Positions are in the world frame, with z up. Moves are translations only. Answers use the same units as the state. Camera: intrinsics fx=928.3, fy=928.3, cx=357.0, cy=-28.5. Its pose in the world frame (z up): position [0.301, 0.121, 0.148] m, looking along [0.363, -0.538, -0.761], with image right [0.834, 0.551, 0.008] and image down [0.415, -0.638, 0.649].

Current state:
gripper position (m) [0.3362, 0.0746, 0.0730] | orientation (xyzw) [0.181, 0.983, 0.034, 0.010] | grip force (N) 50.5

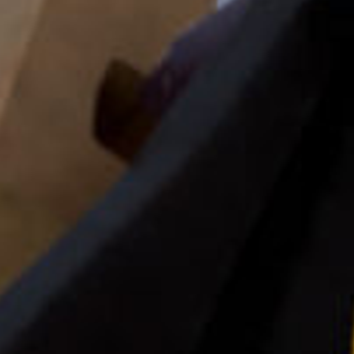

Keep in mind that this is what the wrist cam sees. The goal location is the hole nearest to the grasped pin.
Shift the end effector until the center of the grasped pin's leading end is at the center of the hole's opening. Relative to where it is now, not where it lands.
[-0.0005, -0.0048, -0.0017]

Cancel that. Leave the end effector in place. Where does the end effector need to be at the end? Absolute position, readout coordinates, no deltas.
[0.3362, 0.0746, 0.0730]
